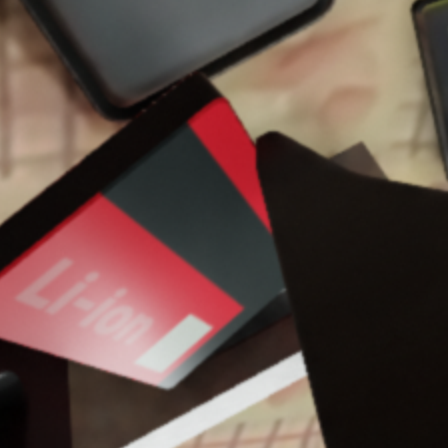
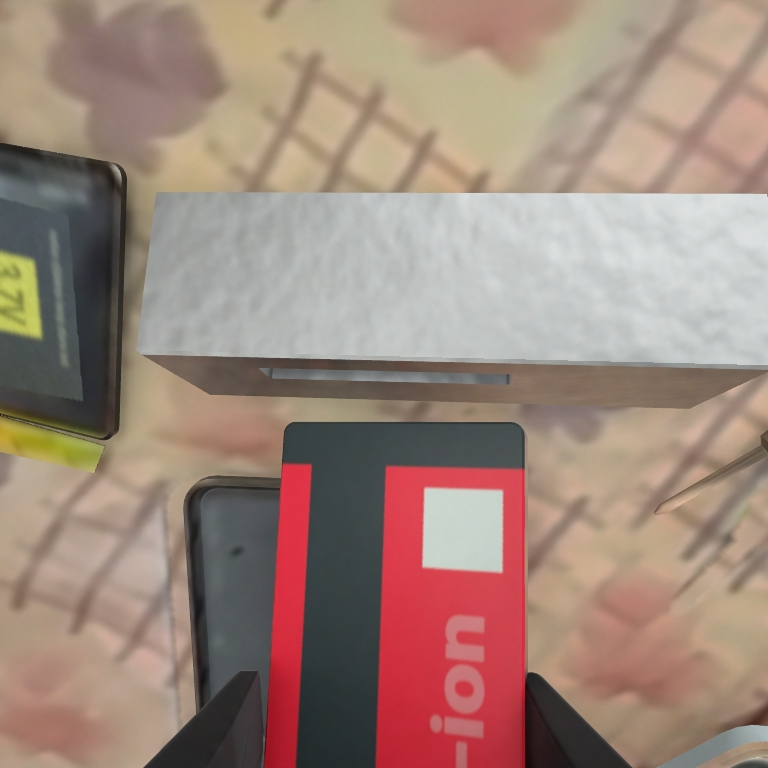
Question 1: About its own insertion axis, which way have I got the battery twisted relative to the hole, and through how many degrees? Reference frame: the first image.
Counterclockwise, through 12 degrees.
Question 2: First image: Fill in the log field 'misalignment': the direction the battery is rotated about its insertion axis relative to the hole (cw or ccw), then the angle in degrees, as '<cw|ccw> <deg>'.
ccw 12
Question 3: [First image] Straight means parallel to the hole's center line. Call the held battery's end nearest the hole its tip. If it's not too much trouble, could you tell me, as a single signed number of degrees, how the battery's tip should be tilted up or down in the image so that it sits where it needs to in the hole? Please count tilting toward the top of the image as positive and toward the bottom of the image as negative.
+2°
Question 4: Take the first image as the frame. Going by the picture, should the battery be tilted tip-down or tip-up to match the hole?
tip-up
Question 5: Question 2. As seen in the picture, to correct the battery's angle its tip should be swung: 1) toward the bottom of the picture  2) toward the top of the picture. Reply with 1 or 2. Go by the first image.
2
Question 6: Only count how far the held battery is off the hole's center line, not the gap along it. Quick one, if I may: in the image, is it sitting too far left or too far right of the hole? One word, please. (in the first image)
left
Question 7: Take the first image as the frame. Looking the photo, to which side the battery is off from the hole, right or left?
Left
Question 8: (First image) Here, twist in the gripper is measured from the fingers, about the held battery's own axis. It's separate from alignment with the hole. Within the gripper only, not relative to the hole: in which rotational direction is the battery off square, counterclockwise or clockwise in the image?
Counterclockwise
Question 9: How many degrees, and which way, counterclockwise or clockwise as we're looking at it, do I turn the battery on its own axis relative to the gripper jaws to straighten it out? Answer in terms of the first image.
17 degrees clockwise
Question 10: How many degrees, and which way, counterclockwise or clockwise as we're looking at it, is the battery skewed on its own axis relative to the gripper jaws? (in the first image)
17 degrees counterclockwise
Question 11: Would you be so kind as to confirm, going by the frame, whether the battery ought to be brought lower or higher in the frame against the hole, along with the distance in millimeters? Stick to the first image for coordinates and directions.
Higher, 2 mm
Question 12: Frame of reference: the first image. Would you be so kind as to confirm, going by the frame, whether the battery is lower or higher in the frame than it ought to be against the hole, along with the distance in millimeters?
Lower, 2 mm
